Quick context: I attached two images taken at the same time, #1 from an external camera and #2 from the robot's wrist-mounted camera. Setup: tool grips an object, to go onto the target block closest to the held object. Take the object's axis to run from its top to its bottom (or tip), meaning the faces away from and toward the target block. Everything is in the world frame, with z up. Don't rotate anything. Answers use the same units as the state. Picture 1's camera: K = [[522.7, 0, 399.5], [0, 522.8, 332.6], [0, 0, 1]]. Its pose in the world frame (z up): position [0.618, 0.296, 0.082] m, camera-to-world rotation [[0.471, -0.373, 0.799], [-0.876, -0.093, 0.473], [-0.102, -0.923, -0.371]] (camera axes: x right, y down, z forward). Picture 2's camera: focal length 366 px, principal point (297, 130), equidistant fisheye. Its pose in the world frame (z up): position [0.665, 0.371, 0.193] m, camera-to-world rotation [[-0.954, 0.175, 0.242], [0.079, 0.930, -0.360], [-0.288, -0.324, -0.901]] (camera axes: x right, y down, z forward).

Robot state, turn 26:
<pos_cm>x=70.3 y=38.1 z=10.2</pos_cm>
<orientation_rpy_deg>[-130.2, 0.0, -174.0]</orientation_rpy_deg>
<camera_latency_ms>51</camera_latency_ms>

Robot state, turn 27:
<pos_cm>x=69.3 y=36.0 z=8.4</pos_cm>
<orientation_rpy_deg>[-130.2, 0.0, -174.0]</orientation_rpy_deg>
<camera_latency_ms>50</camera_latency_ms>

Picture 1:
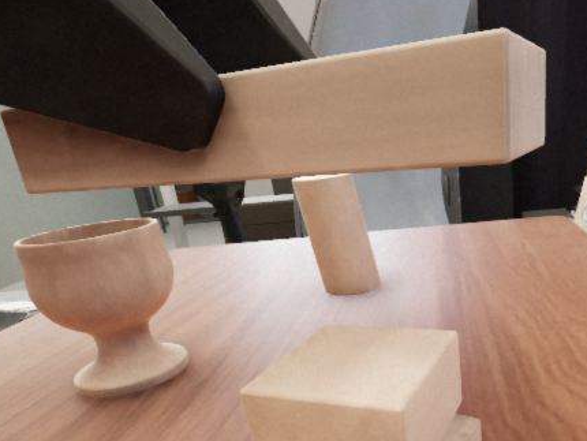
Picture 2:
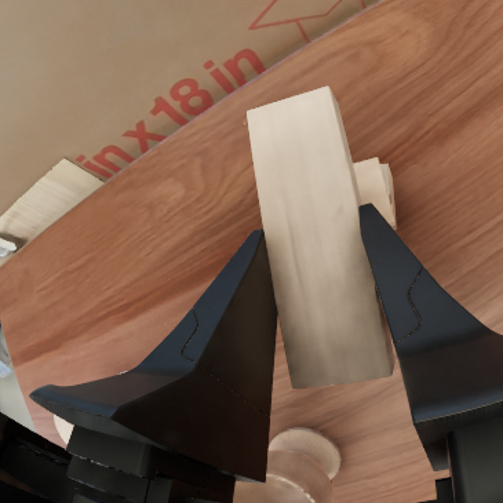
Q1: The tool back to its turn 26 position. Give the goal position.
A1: x=70.3 y=38.1 z=10.2

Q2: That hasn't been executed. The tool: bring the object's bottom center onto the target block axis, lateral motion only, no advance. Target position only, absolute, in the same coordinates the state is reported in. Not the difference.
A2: x=68.6 y=34.3 z=8.4
